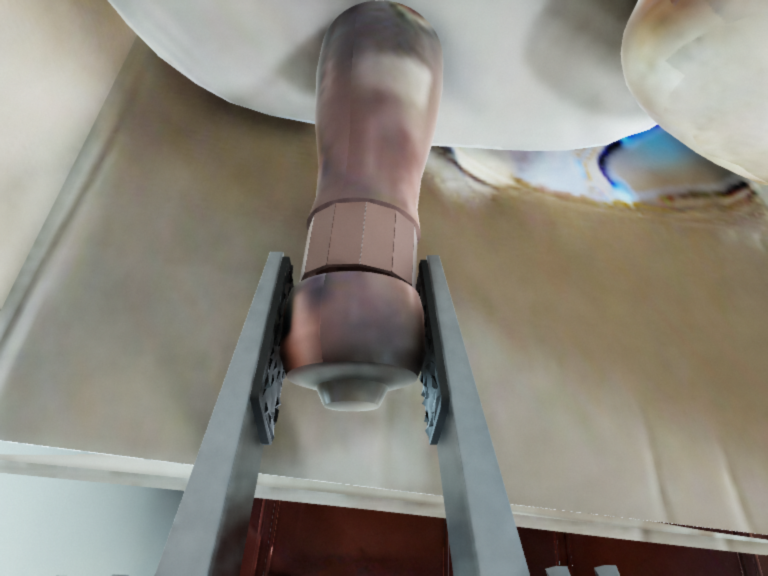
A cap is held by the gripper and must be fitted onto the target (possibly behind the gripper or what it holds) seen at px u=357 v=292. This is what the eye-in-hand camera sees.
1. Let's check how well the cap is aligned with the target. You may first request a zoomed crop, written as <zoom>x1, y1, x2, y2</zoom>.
<zoom>250, 220, 500, 470</zoom>
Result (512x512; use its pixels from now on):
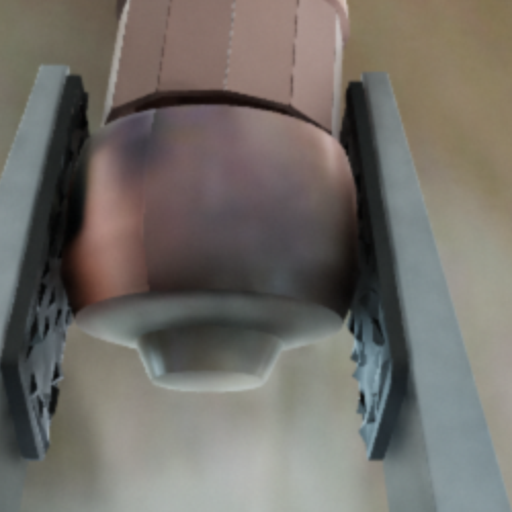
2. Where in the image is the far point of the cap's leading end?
[210, 214]
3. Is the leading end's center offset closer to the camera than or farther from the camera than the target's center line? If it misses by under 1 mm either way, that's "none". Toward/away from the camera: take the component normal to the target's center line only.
none
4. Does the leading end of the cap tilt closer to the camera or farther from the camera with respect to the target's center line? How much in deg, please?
0°
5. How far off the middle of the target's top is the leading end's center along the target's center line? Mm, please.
2.9 mm
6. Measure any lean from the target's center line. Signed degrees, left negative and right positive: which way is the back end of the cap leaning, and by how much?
+4°
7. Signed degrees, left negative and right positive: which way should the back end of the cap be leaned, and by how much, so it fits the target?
-4°
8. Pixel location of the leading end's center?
[215, 166]
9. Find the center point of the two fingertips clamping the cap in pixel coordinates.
[215, 128]
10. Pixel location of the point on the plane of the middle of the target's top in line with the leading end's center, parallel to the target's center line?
[217, 149]
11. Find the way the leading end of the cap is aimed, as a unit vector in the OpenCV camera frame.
[0.00, -0.90, 0.43]
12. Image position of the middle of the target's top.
[220, 148]
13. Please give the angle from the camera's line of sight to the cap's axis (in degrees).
66
